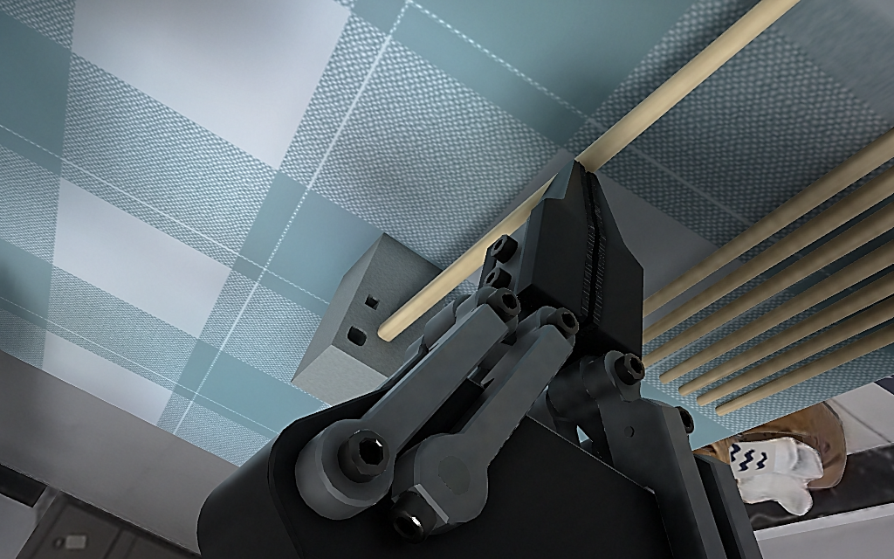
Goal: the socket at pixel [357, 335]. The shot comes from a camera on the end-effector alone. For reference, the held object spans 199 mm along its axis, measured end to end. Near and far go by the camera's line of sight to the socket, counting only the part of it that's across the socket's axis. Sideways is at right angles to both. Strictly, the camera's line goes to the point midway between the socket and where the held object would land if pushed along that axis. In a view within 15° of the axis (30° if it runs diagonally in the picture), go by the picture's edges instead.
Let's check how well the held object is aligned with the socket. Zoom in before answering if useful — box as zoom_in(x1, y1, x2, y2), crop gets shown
zoom_in(340, 270, 450, 380)
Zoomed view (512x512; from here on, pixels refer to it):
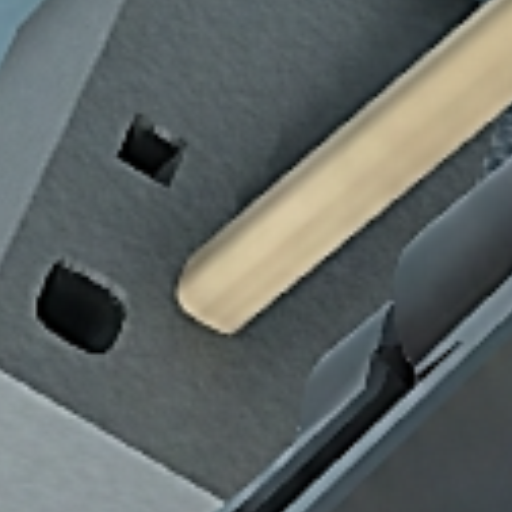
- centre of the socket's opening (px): (82, 306)
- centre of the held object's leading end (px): (209, 296)
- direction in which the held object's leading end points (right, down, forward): [-0.57, 0.48, 0.66]
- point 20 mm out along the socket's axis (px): (209, 192)
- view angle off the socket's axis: 35°
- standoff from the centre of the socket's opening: 1.4 mm
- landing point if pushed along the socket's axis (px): (201, 303)
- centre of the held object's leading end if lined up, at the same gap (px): (91, 298)
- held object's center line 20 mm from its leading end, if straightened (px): (341, 185)

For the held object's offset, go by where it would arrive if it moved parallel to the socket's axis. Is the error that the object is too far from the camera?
Yes

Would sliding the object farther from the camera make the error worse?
Yes

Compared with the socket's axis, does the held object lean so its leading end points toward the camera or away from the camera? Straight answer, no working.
toward
